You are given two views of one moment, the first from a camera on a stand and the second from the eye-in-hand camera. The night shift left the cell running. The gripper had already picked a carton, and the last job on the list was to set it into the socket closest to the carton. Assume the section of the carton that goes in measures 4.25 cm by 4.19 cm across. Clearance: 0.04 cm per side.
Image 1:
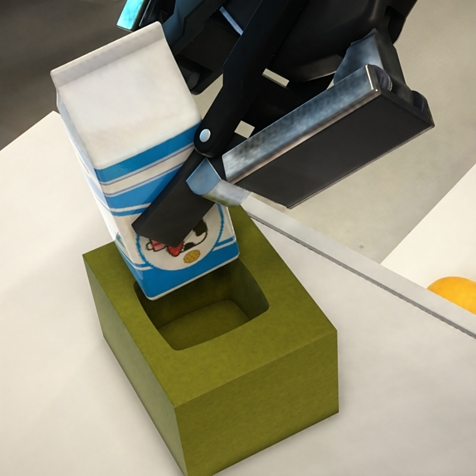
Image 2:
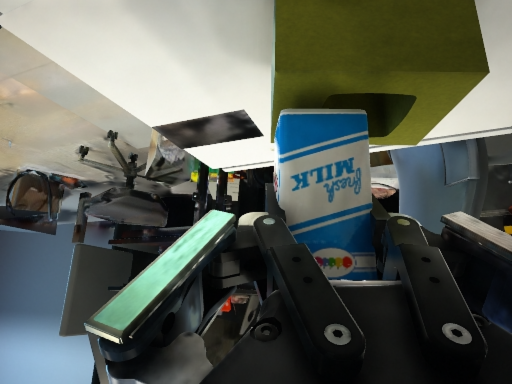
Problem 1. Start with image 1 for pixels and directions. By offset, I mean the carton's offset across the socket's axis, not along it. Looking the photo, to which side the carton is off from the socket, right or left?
Left
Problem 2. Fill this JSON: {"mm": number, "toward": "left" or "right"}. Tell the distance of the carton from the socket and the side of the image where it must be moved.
{"mm": 6, "toward": "right"}
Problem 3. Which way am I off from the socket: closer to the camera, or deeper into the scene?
Deeper into the scene.
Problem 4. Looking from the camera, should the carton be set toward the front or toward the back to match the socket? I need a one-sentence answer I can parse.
It should be set toward the front.
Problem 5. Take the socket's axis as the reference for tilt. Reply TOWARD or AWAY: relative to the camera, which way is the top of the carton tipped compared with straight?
TOWARD
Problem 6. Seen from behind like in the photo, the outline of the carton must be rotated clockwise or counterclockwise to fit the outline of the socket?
counterclockwise
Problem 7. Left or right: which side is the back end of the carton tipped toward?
Left
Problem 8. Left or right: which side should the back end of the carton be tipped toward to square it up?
Right
